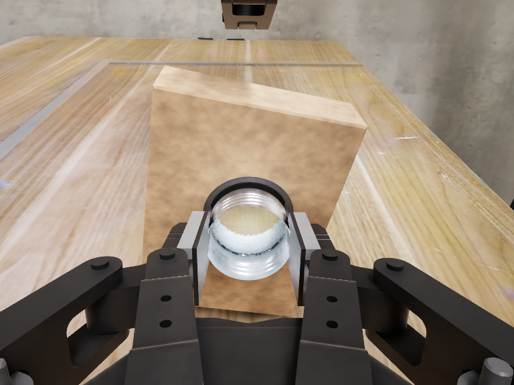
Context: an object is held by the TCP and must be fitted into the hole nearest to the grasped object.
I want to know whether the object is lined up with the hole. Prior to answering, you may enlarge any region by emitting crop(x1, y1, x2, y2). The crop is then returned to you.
crop(190, 140, 340, 290)
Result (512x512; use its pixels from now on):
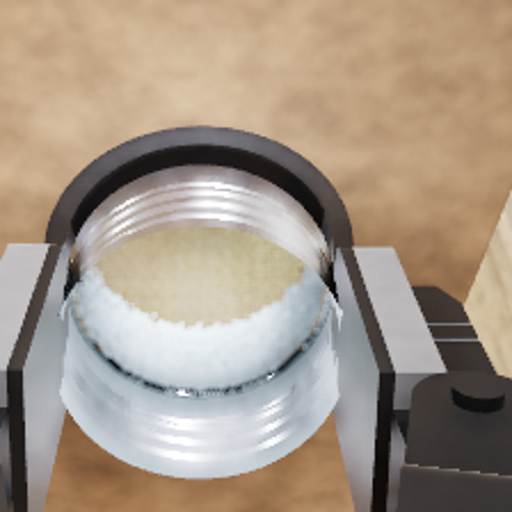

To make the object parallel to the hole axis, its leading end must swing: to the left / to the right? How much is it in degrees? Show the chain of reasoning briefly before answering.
Leading end at [200, 283]
10 mm back along its center line: [200, 322]
If it were straight, that would be at [202, 332]
The difference has a component of 1.3 px to the left
At about 7.99 px/mm, that's 1.3 / 7.99 = 0.2 mm
Its tail end leans asin(0.2 / 10) = 1° that way, so its leading end points to the right
=> 1° left

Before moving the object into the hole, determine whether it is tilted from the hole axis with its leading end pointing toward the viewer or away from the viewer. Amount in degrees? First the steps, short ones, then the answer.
If it were straight, the object would be seen about 38° from end-on
It's seen about 29° from end-on
Its tail end leans 38 - 29 = 9° toward the viewer, so its leading end points away from the viewer
=> 9° away

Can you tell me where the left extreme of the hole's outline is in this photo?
[64, 263]

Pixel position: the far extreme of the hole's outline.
[203, 358]

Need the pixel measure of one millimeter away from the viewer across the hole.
5.9

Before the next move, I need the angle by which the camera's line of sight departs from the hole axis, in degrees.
37

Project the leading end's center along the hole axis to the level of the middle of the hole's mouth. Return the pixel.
[199, 258]

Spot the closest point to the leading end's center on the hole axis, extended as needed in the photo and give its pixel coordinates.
[200, 283]
